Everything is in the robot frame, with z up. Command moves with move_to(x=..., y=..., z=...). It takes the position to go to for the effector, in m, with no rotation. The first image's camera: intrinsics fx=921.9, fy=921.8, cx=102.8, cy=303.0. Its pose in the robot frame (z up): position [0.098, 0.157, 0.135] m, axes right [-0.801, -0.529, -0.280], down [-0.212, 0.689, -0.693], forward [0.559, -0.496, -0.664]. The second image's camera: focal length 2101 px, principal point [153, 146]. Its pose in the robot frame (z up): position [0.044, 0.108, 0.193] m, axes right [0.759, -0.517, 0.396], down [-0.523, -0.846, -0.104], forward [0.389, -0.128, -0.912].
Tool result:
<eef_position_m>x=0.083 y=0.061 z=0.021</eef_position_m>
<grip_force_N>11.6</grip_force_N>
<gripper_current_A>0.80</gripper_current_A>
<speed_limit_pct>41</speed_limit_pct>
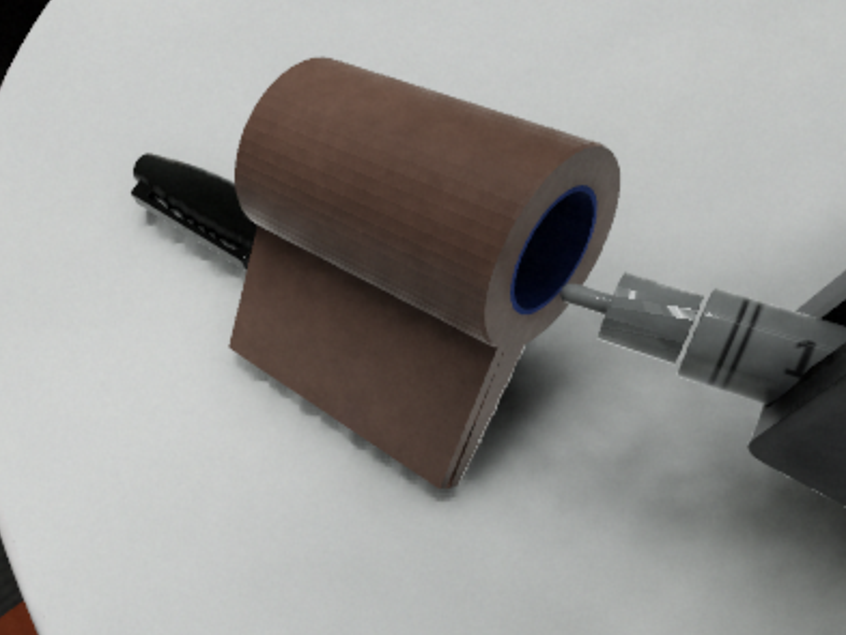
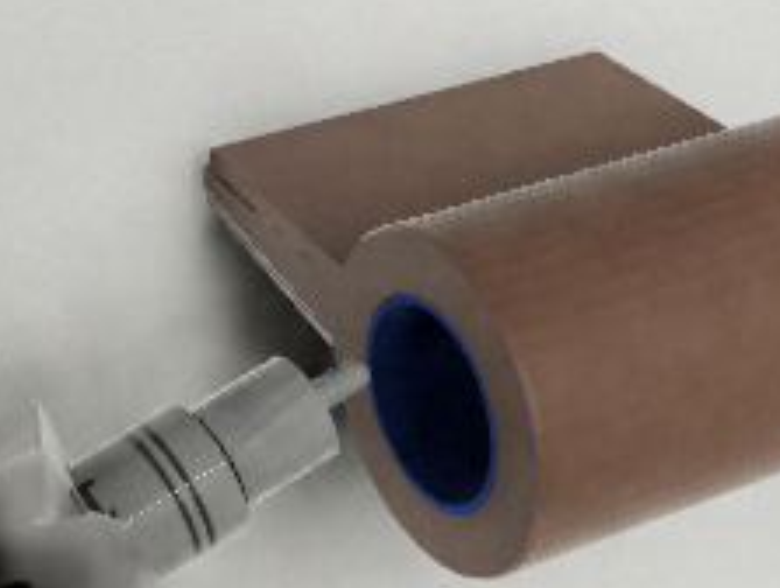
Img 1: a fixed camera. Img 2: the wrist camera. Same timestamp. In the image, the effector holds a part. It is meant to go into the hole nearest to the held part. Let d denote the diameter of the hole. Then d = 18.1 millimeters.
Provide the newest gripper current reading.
0.80 A

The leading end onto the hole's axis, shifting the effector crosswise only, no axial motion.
move_to(x=0.082, y=0.057, z=0.023)
